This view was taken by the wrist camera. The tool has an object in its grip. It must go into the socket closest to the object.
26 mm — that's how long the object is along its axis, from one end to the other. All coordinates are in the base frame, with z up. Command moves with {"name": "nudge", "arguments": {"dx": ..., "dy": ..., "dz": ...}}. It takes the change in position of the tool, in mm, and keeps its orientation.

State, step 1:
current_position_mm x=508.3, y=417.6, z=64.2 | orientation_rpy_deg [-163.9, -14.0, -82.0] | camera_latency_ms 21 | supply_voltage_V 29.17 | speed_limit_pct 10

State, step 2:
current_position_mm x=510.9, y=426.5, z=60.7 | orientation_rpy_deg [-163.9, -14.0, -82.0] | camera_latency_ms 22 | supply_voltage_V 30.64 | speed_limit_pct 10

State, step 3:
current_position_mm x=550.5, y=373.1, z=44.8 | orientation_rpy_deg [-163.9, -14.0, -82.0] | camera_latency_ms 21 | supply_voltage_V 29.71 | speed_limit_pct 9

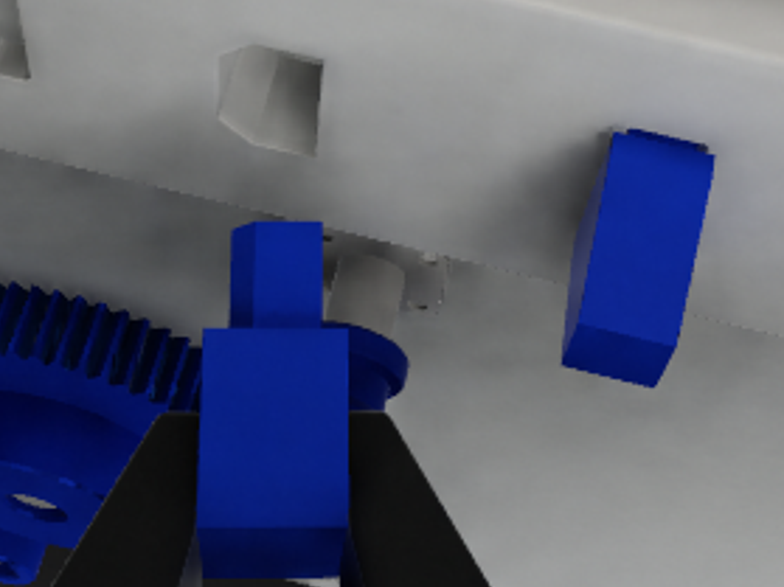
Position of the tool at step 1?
x=508.3, y=417.6, z=64.2

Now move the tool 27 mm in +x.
{"name": "nudge", "arguments": {"dx": 27.0, "dy": 0.0, "dz": 0.0}}

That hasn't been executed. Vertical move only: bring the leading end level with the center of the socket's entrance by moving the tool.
{"name": "nudge", "arguments": {"dx": 0.0, "dy": 0.0, "dz": -15.9}}

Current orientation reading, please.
[-163.9, -14.0, -82.0]
